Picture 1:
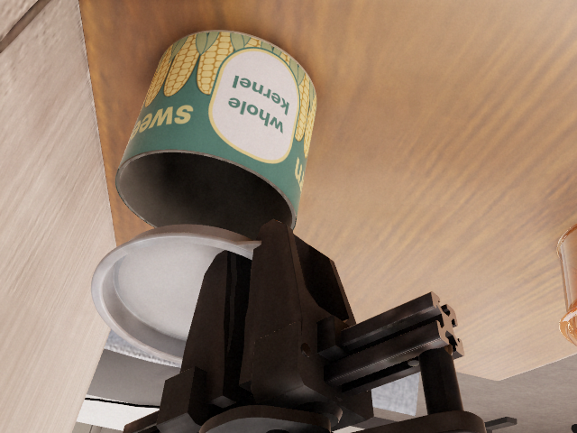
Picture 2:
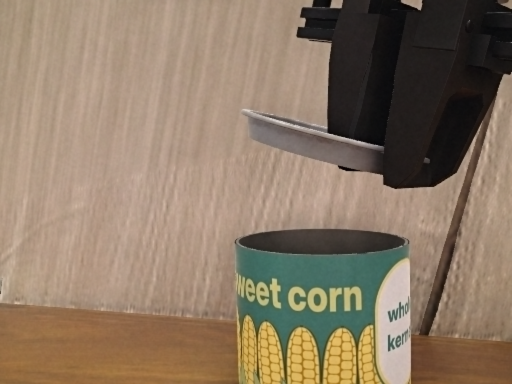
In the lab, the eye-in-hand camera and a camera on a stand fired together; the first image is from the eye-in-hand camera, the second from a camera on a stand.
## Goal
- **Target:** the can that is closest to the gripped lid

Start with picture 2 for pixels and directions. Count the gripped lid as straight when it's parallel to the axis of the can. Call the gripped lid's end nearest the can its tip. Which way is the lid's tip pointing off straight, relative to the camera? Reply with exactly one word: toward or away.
away

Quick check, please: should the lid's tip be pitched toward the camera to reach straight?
Yes

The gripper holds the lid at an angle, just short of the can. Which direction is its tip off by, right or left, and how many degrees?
Left, 16 degrees

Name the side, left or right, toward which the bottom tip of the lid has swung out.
left

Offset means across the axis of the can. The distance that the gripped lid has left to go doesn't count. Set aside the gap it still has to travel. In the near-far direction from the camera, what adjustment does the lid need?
Move it farther from the camera.
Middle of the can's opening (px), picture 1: [206, 206]
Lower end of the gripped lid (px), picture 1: [204, 289]
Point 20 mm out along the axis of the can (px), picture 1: [192, 256]
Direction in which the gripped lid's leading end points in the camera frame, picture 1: [0.07, -0.69, 0.72]
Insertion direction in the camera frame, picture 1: [0.16, -0.85, 0.49]
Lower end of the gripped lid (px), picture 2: [326, 154]
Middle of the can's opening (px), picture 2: [320, 240]
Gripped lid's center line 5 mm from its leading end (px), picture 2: [330, 141]
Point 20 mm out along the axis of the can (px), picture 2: [318, 187]
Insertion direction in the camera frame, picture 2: [0.03, 1.00, 0.06]
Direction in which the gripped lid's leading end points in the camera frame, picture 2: [-0.24, 0.96, 0.18]
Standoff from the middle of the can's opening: 32 mm
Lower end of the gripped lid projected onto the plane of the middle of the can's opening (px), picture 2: [328, 243]
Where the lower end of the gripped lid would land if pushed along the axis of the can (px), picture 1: [226, 204]

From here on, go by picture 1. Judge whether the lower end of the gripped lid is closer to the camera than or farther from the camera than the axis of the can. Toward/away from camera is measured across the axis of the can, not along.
Closer

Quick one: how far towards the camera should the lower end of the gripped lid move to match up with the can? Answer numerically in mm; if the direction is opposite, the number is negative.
-5
